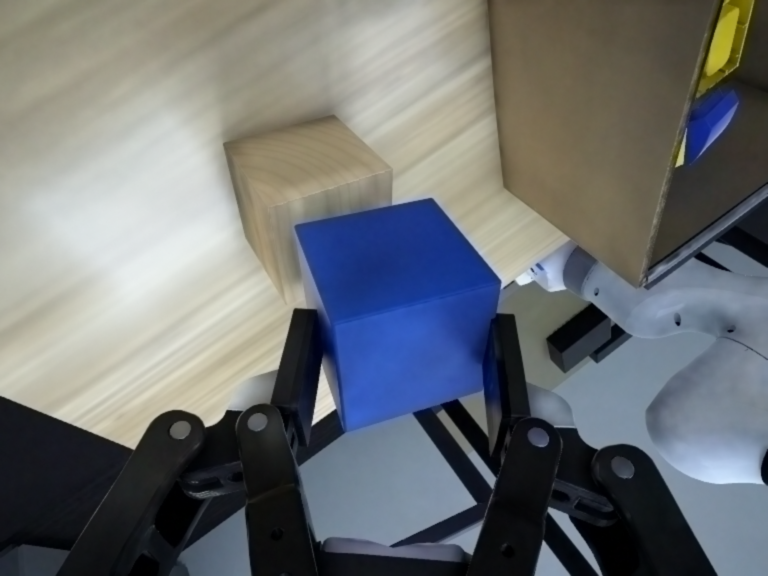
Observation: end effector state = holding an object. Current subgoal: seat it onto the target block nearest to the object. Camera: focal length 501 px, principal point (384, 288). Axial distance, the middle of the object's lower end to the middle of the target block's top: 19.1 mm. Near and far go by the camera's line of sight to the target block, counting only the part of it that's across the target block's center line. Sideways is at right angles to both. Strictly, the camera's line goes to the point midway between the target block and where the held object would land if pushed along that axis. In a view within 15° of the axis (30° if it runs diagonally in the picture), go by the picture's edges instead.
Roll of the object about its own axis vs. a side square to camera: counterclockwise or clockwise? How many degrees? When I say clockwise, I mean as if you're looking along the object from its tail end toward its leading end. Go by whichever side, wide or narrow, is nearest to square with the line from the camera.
clockwise, 19°
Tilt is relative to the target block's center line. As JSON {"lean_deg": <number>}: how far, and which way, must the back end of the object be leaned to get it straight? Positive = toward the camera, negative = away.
{"lean_deg": -10}
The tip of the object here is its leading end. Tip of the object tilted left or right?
Right
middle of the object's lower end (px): (368, 267)
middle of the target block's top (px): (337, 240)
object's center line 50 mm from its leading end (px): (417, 360)
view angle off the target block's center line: 46°
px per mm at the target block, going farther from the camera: 1.8
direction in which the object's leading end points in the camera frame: [-0.33, -0.61, 0.72]
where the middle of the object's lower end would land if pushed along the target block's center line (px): (345, 238)
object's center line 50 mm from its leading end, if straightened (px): (444, 359)
